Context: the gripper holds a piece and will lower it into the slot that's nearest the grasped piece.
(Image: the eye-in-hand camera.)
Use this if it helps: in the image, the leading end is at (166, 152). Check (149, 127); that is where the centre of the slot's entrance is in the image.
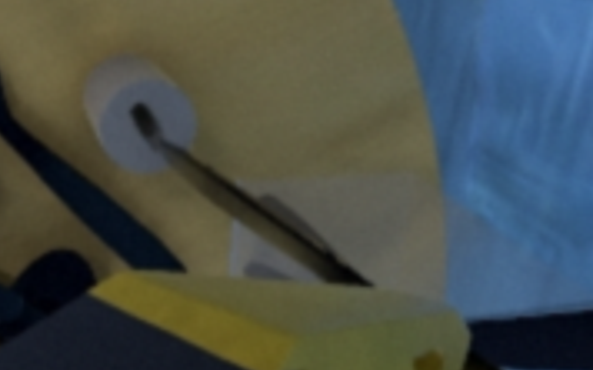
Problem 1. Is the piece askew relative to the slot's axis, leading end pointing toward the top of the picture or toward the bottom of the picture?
Down
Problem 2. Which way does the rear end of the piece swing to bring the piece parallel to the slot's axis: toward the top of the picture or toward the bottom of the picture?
Down
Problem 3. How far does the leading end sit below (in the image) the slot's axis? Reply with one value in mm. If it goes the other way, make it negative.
3.3
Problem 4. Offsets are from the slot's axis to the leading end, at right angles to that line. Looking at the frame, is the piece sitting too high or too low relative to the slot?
Too low
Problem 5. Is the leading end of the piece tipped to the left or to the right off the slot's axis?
Left
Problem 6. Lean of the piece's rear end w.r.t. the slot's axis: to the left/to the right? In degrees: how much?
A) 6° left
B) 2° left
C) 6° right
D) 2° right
C
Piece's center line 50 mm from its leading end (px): (240, 208)
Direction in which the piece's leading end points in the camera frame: [-0.41, -0.24, 0.88]
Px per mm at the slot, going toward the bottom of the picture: 3.5
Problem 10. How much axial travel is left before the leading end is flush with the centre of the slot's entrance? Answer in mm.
Hard to tell at this size: roughly 0 to 21 mm. A closer look would help.
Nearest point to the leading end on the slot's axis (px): (158, 141)
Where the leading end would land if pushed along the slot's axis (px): (156, 138)
